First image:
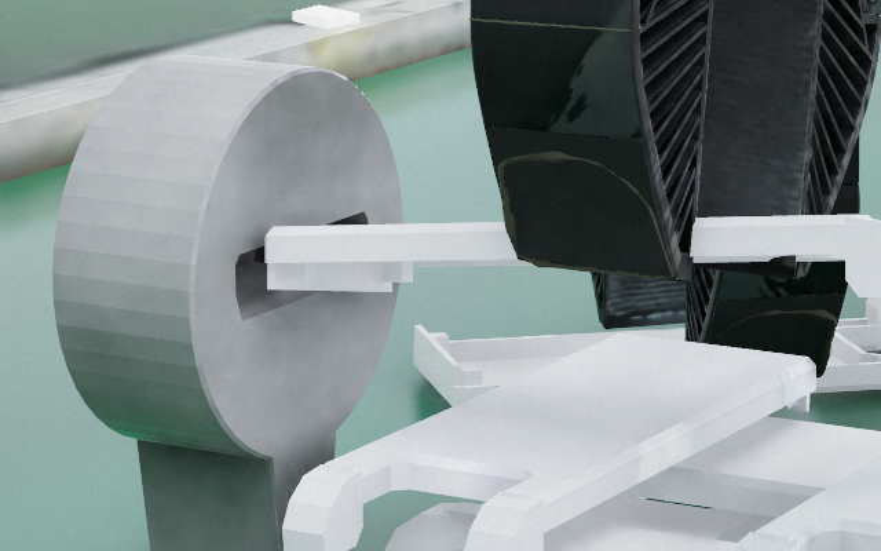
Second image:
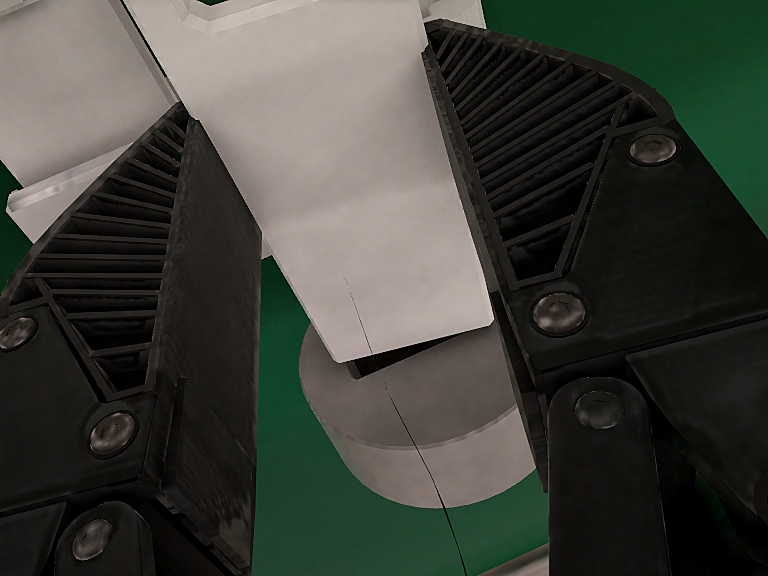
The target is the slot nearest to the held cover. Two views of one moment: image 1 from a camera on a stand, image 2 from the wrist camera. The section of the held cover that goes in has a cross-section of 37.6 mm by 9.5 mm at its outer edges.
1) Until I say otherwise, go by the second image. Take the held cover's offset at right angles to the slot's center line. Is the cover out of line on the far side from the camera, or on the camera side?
On the camera side, 1 mm.
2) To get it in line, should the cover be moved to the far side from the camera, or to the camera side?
To the far side from the camera, 1 mm.
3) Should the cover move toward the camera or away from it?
away
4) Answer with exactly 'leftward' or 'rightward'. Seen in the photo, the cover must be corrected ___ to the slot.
rightward
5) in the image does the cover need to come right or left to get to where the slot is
right
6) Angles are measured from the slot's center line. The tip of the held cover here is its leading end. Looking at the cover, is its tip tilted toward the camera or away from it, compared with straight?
away
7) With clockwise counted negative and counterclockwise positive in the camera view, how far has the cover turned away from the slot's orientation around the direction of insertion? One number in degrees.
-12.2°
